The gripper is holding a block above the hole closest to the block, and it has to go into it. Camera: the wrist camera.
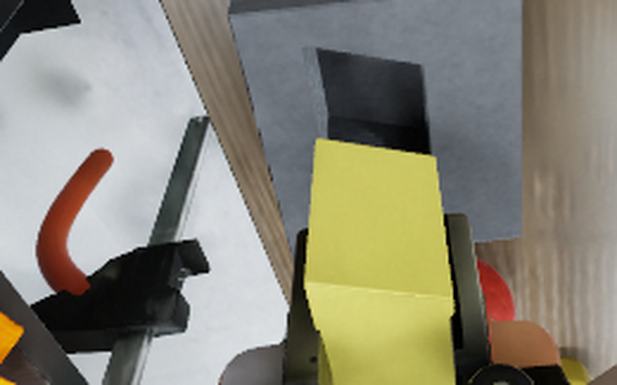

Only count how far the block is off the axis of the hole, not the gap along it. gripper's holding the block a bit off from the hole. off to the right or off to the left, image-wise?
to the right

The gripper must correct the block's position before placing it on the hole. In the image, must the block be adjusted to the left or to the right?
To the left

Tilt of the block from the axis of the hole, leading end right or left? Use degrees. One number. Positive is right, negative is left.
1

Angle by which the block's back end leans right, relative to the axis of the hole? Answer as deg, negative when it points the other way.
-1

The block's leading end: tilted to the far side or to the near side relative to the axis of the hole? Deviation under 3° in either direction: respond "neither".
neither

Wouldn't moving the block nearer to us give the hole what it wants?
Yes

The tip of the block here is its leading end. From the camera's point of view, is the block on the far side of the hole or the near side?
The far side

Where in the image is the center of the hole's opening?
[372, 119]

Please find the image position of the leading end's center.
[384, 206]

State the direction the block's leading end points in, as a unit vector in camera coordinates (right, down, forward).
[-0.06, -0.55, 0.83]

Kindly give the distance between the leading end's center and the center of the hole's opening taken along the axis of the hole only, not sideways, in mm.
24

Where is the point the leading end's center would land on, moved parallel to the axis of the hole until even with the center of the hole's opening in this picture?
[381, 142]

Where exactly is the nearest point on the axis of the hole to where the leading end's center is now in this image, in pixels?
[375, 182]
